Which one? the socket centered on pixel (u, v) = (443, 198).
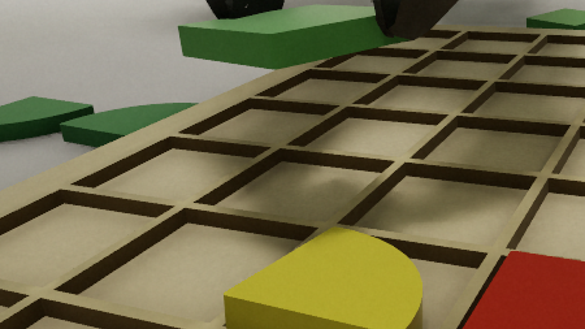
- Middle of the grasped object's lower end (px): [300, 47]
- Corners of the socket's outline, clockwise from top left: [335, 223], [405, 161], [538, 176], [492, 247]
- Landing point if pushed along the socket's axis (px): [320, 219]
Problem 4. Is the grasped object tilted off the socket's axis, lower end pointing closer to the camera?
Yes
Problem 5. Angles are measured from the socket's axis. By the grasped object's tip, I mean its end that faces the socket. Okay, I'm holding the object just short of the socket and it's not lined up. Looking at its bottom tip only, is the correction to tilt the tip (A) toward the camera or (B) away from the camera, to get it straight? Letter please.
B
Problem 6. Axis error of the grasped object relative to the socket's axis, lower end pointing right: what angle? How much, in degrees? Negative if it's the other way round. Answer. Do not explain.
+1
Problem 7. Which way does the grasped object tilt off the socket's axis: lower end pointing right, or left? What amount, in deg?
1 deg right
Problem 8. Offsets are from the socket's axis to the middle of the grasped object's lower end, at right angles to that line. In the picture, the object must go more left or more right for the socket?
More right
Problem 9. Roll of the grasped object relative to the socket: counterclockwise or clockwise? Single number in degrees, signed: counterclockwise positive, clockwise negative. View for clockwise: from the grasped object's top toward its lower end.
-22
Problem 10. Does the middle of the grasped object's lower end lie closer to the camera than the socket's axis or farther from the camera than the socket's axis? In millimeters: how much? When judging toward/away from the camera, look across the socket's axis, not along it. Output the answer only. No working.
3.2 mm closer
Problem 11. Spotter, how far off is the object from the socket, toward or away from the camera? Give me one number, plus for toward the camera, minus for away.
+3.2 mm
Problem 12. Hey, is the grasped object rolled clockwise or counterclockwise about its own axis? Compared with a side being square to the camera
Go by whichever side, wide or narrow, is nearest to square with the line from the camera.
Counterclockwise
